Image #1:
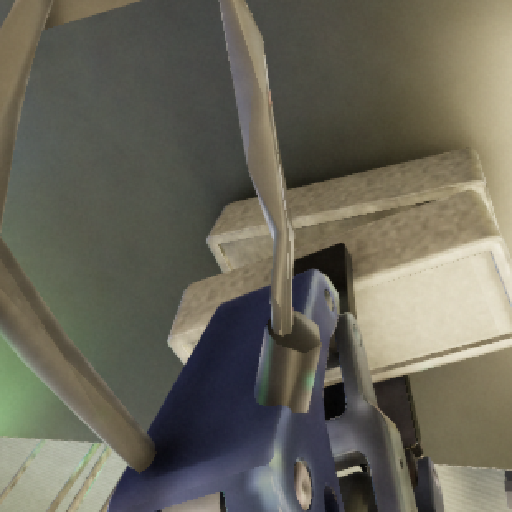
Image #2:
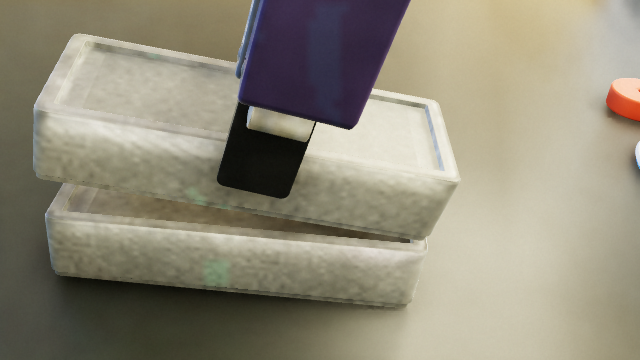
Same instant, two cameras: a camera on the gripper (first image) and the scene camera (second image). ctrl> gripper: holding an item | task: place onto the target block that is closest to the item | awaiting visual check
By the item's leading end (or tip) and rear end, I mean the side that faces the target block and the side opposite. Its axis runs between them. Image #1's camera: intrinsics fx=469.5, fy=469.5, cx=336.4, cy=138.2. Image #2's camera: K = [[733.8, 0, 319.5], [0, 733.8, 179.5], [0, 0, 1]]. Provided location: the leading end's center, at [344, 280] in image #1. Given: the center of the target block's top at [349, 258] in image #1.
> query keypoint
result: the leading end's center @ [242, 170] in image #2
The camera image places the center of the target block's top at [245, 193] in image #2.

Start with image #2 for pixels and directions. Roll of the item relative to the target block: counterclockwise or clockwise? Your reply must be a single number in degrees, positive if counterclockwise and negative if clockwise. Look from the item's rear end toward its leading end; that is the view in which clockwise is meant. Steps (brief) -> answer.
Across its leading end, its midline runs from [55, 139] to [416, 199]
Matched to the target block, that would run from [58, 132] to [417, 206]
So it's rolled about 4° counterclockwise
=> 4

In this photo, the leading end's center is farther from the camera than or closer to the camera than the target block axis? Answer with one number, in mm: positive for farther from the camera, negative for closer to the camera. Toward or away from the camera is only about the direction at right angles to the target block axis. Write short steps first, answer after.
Image #2: leading end at [242, 170], target block at [245, 193]
Image #1: leading end at [344, 280], target block at [349, 258]
Let g be the gap along the axis, d the offset away from image #2's camera, and s the offset to the right in image #2
s ≈ -1.2 mm
In image #2 it looks 7.8 mm out along the axis: 0.82 g + 0.57 d = 7.8
In image #1 it looks 9.2 mm out along the axis: 0.63 g - 0.62 d - 0.48 s = 9.2
Solving: g = 11.2 mm, d = -2.5 mm
=> -2.5

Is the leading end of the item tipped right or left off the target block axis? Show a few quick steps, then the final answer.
Leading end at [242, 170]
10 mm back along its center line: [247, 146]
If it were straight, that would be at [243, 145]
The difference has a component of 3.8 px right
At about 3.03 px/mm, that's 3.8 / 3.03 = 1.3 mm
Its rear end leans asin(1.3 / 10) = 7° that way, so its leading end points left
=> Left

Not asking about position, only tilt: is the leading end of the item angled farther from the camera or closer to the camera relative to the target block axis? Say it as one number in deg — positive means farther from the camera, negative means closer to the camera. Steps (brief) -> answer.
Leading end at [242, 170]
10 mm back along its center line: [247, 146]
If it were straight, that would be at [243, 145]
The difference has a component of 1.2 px closer to the camera
At about 1.54 px/mm, that's 1.2 / 1.54 = 0.8 mm
Its rear end leans asin(0.8 / 10) = 5° that way, so its leading end points farther from the camera
=> 5
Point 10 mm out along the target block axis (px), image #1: [345, 273]
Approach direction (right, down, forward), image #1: [0.20, -0.39, 0.90]
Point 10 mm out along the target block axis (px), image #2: [246, 169]
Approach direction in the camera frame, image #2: [-0.09, 0.83, 0.54]
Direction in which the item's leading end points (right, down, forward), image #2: [-0.22, 0.78, 0.59]
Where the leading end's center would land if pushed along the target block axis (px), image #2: [241, 197]
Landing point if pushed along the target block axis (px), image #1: [349, 263]

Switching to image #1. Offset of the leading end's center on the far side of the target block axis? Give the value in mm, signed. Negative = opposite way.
2.8

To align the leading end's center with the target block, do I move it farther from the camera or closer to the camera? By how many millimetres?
2.8 mm closer
